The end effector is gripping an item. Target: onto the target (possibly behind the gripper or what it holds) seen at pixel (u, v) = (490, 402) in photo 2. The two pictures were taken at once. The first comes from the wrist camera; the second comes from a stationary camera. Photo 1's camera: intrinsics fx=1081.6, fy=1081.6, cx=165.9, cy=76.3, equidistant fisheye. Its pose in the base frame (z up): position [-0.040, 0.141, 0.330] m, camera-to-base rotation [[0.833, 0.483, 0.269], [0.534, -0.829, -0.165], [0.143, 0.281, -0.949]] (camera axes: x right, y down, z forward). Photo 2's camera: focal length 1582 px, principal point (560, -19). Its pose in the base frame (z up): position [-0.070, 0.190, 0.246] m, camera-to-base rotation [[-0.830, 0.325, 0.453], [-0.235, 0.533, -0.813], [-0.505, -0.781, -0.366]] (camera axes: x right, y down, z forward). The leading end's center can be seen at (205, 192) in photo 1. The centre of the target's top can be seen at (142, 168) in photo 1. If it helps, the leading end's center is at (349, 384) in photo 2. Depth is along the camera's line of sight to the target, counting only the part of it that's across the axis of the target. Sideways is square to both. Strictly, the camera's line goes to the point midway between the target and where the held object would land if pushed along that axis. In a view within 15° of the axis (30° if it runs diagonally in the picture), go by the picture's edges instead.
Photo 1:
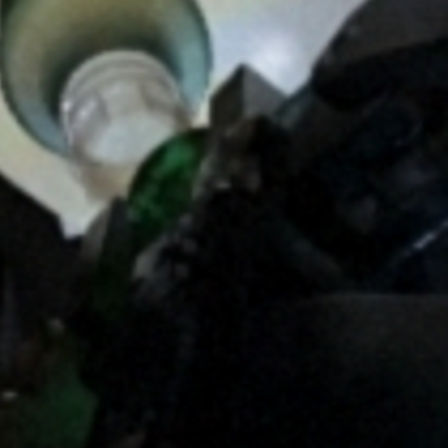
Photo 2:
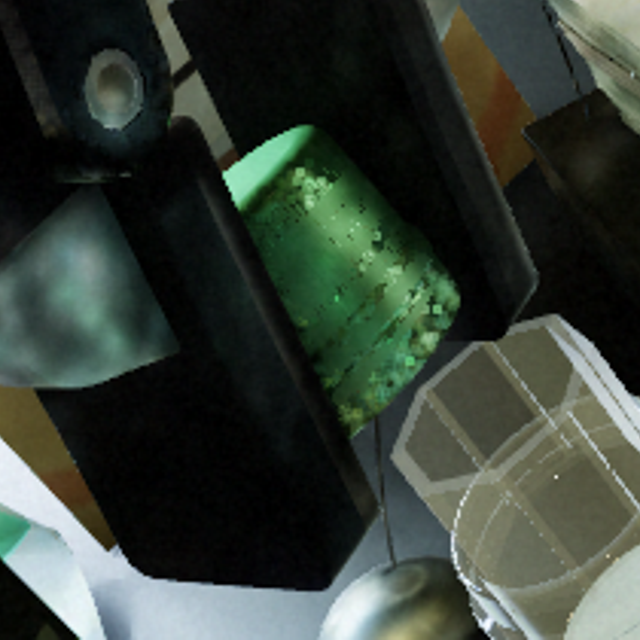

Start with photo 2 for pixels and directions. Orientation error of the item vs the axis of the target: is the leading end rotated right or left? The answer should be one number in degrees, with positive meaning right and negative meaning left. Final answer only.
3

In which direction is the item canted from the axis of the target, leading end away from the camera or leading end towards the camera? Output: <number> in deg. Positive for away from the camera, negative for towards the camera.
-13
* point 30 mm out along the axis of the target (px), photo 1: (169, 248)
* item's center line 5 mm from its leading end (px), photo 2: (312, 341)
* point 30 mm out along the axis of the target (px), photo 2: (297, 149)
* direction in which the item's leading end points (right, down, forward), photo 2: [0.62, 0.77, 0.17]
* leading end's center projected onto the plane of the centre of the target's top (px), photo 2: (405, 453)
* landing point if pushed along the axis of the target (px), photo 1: (196, 171)
